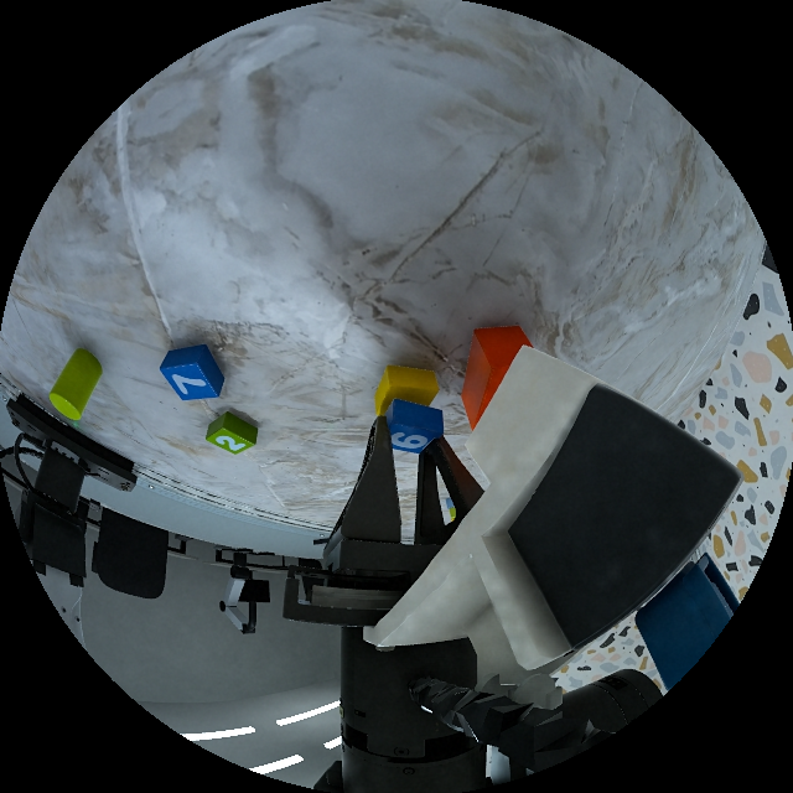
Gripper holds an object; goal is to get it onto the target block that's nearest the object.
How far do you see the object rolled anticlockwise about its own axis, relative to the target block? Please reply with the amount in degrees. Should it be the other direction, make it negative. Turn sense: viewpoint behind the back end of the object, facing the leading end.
-2
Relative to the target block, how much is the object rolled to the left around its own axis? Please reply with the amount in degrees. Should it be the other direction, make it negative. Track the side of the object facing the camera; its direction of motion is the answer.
-2
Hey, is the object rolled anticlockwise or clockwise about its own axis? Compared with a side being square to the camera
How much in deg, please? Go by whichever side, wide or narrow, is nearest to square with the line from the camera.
Clockwise, 22°
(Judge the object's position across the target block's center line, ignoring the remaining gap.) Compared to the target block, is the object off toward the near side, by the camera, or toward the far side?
Toward the far side, 3.2 mm.
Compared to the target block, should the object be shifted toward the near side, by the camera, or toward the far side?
Toward the near side, 3.2 mm.
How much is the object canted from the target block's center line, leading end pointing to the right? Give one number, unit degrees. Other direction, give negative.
10
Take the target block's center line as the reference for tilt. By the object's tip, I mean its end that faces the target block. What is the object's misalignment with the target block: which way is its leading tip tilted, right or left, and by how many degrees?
Right, 10 degrees
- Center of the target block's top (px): [407, 404]
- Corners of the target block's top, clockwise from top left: [389, 384], [440, 390], [420, 419], [375, 416]
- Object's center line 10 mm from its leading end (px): [409, 432]
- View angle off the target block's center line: 55°
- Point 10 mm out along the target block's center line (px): [409, 418]
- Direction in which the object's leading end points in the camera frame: [0.04, -0.80, 0.60]
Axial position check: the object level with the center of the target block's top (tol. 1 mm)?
No
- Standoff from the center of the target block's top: 6.4 mm
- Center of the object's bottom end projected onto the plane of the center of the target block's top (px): [407, 407]
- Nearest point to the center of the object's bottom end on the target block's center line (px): [408, 413]
